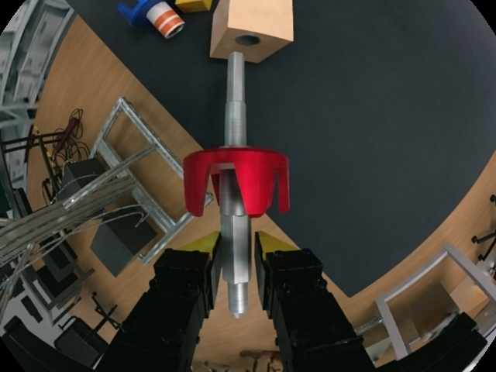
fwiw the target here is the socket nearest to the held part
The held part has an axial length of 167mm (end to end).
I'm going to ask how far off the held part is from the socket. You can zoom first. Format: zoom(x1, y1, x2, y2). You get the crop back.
zoom(180, 0, 280, 100)
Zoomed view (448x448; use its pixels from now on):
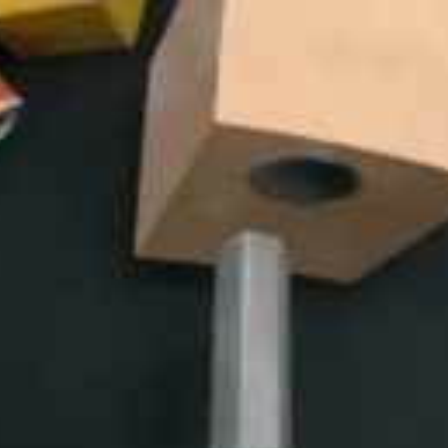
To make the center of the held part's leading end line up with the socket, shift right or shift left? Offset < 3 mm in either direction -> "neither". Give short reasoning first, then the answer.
Leading end at [253, 249], socket at [305, 181]
Gap along the axis ≈ 11.9 mm
Pushed straight in, it lands at [256, 181]
Its miss has a component of 49.0 px left
Scale that way ≈ 6.73 px/mm
Offset = 49.0 / 6.73 = 7.3 mm
Answer: Right
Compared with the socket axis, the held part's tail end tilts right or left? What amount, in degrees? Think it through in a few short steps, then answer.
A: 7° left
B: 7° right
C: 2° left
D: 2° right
Leading end at [253, 249]
20 mm back along its center line: [251, 357]
If it were straight, that would be at [247, 373]
The difference has a component of 4.1 px right
At about 7.08 px/mm, that's 4.1 / 7.08 = 0.6 mm
Its tail end leans asin(0.6 / 20) = 2° that way, so its leading end points left
Answer: D
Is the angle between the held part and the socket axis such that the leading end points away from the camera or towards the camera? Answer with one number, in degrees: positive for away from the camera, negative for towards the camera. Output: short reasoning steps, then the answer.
If it were straight, the held part would be seen about 69° from end-on
It's seen about 51° from end-on
Its tail end leans 69 - 51 = 18° towards the camera, so its leading end points away from the camera
Answer: 18
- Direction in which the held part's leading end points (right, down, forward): [-0.01, -1.00, 0.02]
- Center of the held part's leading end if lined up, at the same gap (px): [303, 249]
